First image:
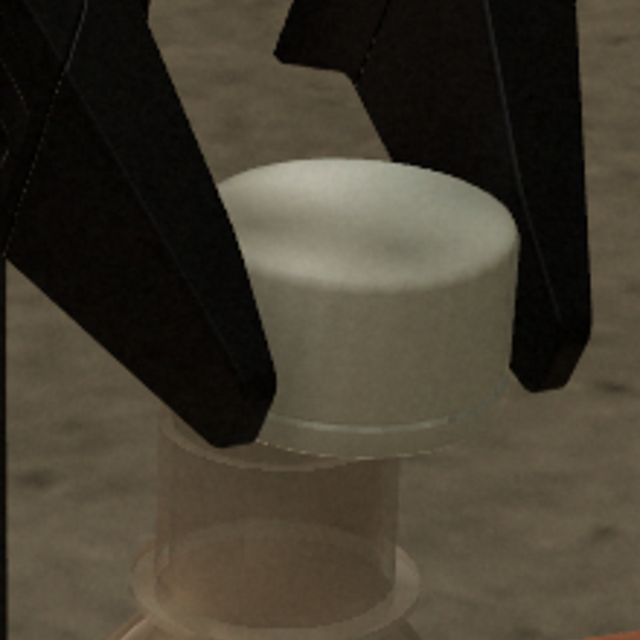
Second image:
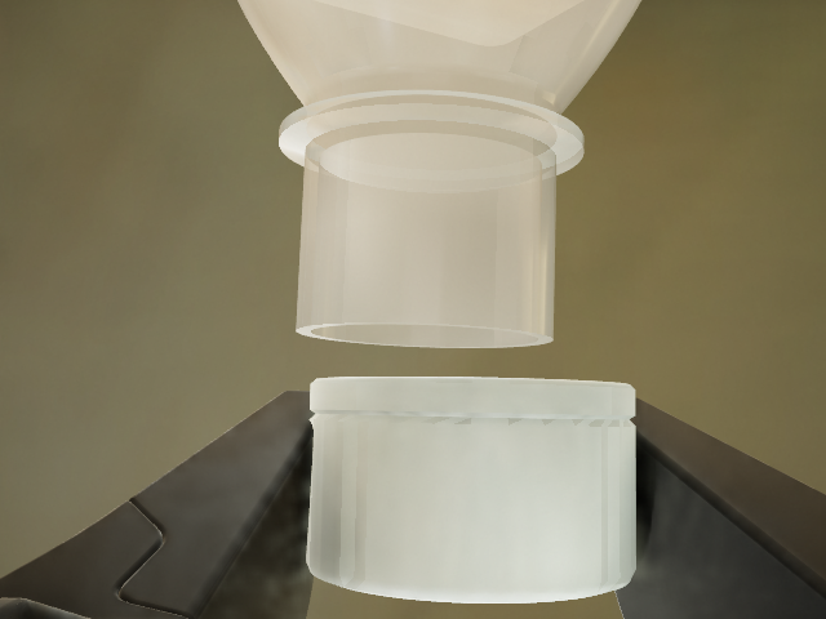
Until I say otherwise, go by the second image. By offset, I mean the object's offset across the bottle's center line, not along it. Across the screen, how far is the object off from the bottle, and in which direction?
4.8 mm to the right
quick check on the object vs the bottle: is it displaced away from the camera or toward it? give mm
away from the camera, 4.8 mm
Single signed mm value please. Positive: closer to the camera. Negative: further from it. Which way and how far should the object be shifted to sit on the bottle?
4.8
